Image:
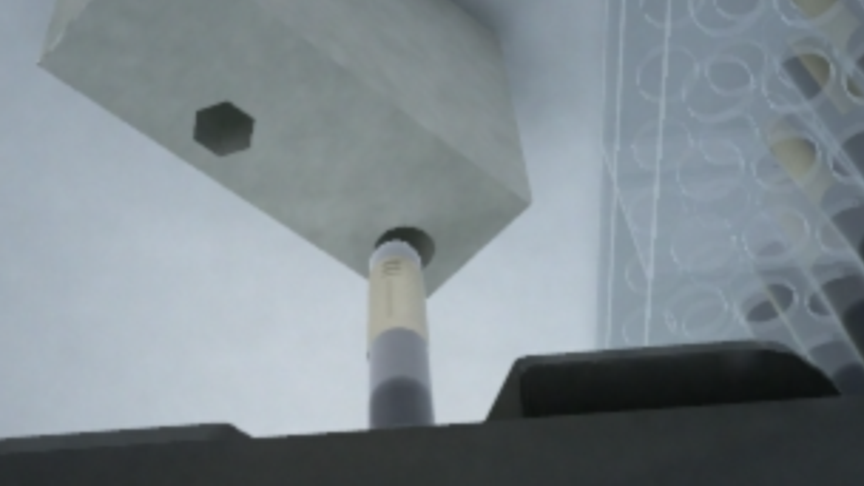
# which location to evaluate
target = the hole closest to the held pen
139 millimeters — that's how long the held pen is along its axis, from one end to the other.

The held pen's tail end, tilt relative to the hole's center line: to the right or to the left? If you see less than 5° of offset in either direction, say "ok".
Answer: ok

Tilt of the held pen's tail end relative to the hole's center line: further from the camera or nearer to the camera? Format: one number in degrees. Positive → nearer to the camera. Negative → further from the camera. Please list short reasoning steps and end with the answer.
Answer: If it were straight, the held pen would be seen about 37° from end-on
It's seen about 20° from end-on
Its tail end leans 37 - 20 = 17° nearer to the camera, so its leading end points further from the camera
Final answer: 17

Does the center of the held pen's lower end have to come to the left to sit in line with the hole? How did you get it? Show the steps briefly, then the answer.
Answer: Leading end at (395, 260), hole at (404, 251)
Gap along the axis ≈ 3.0 mm
Pushed straight in, it lands at (394, 251)
Its miss has a component of 10.0 px to the left
Scale that way ≈ 5.25 px/mm
Offset = 10.0 / 5.25 = 1.9 mm
Final answer: no
